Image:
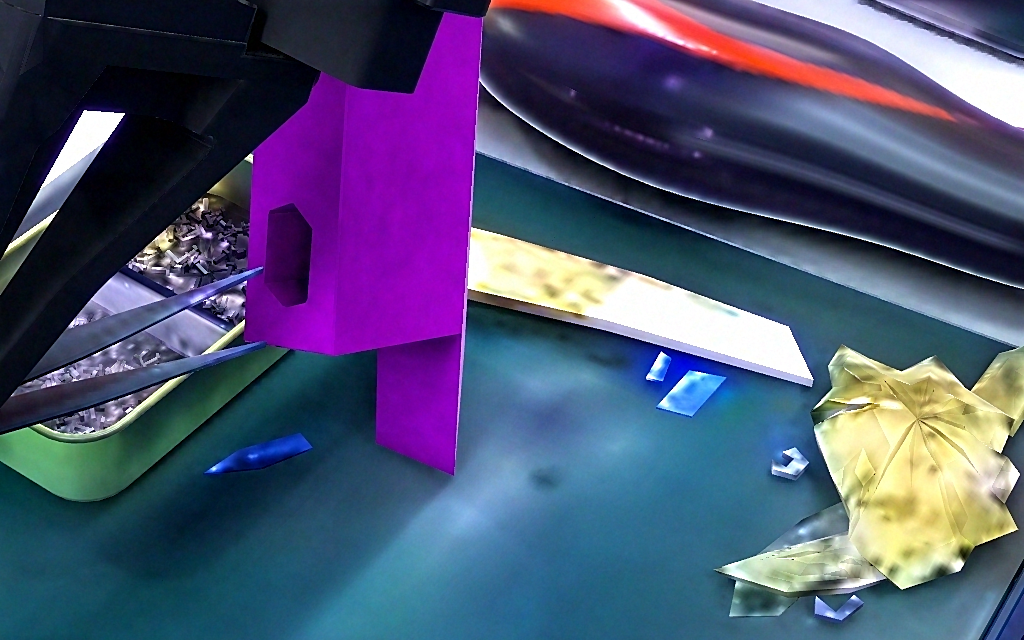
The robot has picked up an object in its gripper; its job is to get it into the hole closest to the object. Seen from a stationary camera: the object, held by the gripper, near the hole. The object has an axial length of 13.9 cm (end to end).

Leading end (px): (264, 306)
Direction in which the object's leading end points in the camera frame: [0.53, -0.21, 0.82]
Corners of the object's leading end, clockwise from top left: (259, 268), (264, 268), (269, 345), (264, 344)
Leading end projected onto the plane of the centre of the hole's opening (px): (271, 305)
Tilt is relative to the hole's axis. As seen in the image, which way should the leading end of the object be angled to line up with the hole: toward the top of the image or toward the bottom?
bottom
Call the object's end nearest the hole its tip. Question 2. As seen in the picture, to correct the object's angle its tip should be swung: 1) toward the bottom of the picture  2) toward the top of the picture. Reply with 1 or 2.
1
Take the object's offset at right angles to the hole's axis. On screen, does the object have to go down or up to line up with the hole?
Up
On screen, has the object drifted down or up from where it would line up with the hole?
Down
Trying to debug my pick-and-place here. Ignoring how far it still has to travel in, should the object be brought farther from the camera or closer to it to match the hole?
Closer
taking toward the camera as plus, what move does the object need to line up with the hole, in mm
+5 mm
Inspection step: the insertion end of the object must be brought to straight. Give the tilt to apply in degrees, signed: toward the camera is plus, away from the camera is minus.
-3°
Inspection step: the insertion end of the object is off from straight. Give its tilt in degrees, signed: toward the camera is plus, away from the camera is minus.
3°
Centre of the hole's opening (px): (288, 255)
